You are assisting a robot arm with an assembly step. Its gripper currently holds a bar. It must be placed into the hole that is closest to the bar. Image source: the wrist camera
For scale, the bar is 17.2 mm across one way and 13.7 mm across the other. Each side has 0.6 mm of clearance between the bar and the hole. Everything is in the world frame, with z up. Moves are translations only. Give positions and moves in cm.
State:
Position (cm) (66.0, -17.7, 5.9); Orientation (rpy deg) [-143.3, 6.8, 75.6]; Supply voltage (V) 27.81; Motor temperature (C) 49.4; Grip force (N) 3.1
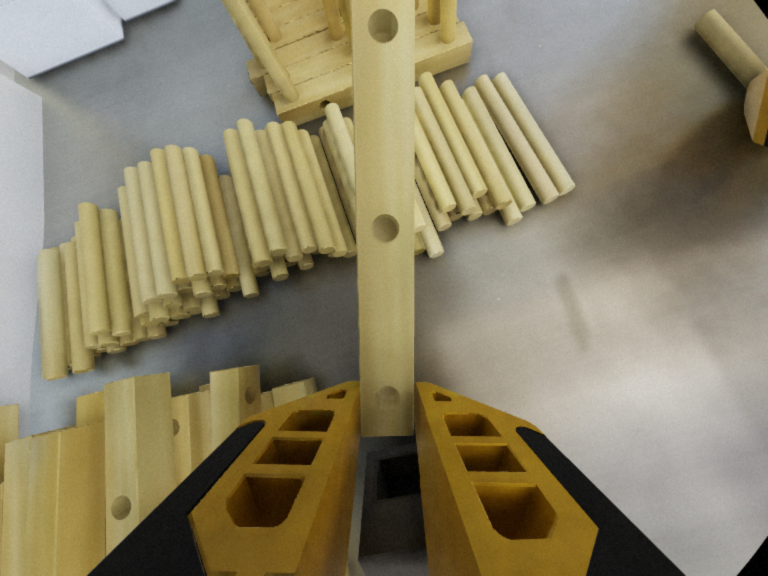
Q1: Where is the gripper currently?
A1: (66.0, -17.7, 5.9)
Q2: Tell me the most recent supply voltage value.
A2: 27.81 V
